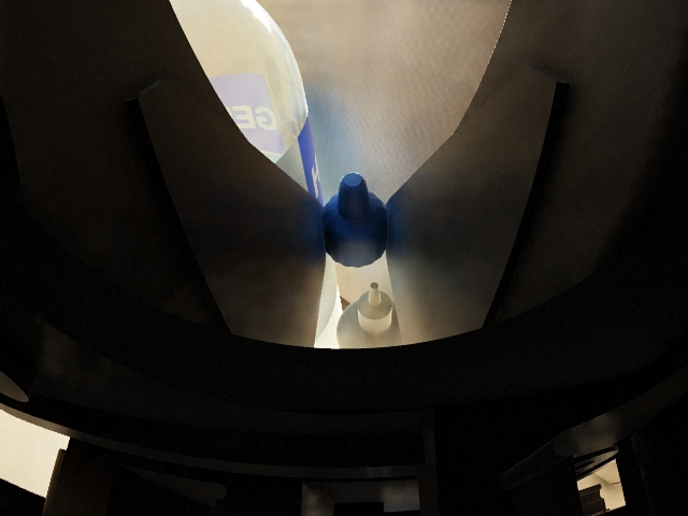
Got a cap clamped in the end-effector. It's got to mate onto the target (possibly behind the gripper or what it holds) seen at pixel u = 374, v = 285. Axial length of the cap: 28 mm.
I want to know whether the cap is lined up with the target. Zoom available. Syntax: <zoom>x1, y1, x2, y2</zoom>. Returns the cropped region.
<zoom>260, 110, 460, 310</zoom>
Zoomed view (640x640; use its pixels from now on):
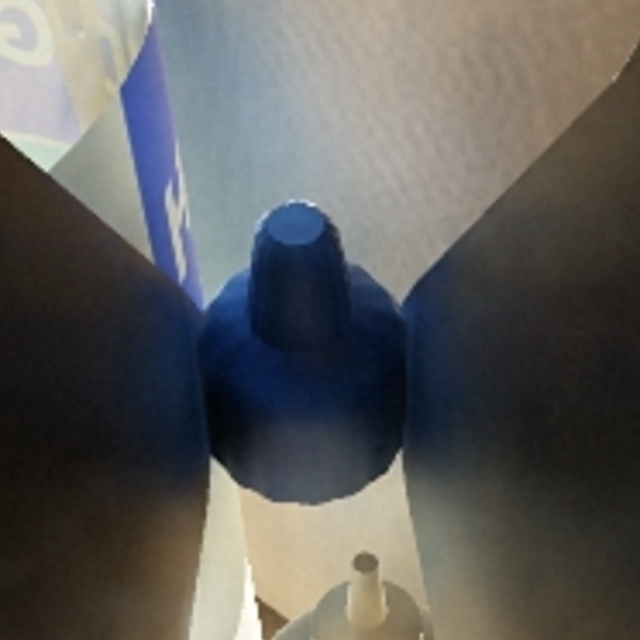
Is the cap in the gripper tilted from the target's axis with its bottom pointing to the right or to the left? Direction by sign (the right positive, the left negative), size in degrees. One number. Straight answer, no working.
-1
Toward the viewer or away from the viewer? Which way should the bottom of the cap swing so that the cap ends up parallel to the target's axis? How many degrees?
Toward, 10 deg
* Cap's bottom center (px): (306, 413)
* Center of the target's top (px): (365, 562)
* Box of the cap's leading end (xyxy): [202, 329, 409, 506]
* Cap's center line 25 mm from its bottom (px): (297, 247)
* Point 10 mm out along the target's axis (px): (363, 511)
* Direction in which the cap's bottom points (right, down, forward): [0.06, 0.48, 0.88]
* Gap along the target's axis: 27 mm
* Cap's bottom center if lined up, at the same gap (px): (360, 408)
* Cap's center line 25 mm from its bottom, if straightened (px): (287, 210)
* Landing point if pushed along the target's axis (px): (319, 566)
